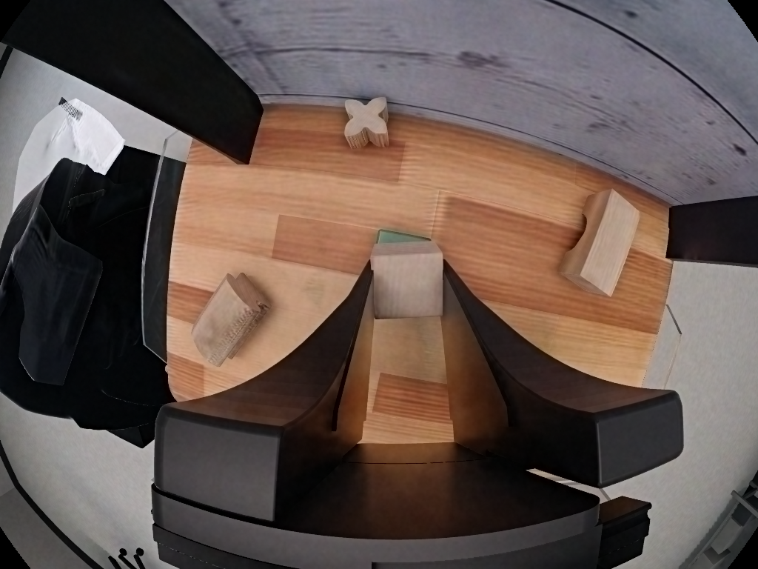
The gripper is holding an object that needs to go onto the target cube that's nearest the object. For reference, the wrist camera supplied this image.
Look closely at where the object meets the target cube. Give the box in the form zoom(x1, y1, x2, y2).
zoom(340, 190, 470, 320)
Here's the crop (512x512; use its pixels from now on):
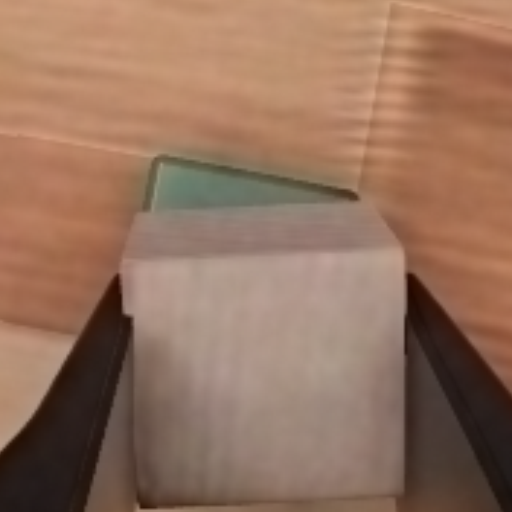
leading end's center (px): (257, 315)
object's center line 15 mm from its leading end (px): (262, 349)
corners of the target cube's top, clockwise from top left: (152, 151), (363, 191), (321, 410), (111, 370)
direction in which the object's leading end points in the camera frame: [0.04, -0.31, 0.95]
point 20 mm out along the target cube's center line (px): (237, 285)

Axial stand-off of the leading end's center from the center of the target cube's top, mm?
Can't tell exactly from nearly end-on: roughly 0 to 15 mm. A look from the side would help.
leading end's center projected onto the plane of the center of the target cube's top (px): (257, 314)

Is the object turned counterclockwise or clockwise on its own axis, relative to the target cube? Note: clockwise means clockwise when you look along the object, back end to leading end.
counterclockwise

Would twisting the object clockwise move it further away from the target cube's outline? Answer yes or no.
No

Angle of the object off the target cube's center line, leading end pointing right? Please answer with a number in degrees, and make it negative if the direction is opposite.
-1

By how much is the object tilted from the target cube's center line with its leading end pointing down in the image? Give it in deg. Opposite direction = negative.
-12

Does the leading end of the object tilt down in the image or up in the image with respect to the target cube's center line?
up

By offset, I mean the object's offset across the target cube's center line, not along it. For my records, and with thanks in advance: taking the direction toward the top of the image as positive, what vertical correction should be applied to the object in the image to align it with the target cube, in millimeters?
+4.4 mm

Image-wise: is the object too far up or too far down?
Too far down

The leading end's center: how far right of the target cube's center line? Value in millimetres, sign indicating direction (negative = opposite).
2.7

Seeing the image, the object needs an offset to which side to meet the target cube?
The left

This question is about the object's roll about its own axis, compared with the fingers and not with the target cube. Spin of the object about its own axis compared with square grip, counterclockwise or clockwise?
counterclockwise
